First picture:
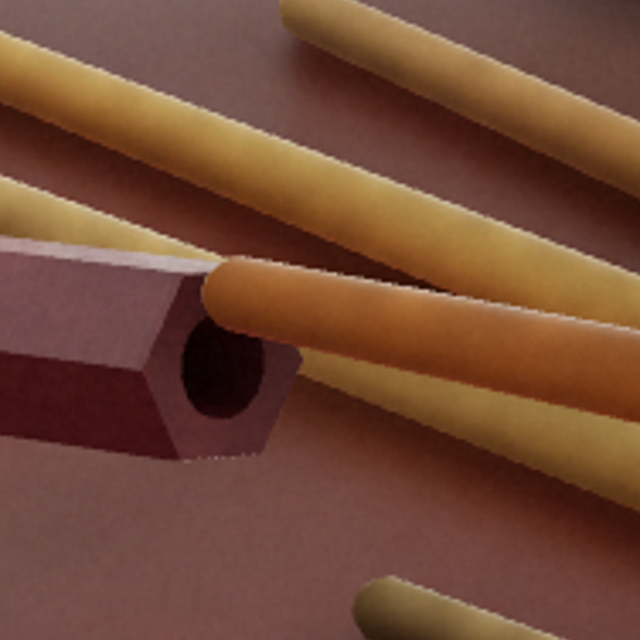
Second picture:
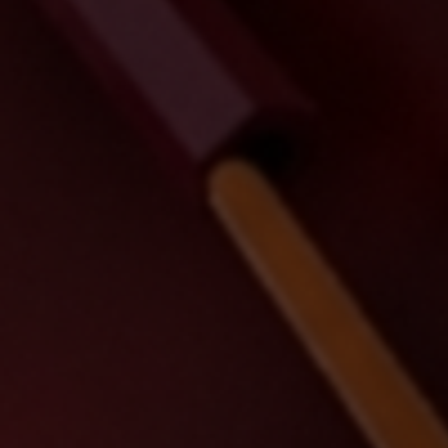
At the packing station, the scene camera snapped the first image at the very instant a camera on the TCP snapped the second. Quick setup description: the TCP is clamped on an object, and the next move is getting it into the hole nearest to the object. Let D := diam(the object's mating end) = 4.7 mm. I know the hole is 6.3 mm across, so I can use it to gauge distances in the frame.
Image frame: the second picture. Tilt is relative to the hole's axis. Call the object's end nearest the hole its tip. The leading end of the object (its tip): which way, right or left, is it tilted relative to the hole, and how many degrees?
Right, 3°
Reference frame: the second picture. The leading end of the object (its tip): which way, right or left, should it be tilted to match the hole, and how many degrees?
Left, 3°
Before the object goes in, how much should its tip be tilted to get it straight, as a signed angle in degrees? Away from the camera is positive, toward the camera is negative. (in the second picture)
+3°
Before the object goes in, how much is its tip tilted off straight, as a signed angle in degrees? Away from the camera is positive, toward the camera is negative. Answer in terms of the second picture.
-3°
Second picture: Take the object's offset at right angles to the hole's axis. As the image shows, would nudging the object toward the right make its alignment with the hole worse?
No
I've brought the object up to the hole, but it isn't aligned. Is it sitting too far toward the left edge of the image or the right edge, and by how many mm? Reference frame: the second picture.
The left edge, 2.6 mm
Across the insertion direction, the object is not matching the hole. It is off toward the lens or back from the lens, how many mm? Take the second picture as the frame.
Toward the lens, 4.3 mm.
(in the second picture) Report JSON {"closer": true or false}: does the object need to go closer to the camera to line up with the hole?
{"closer": false}
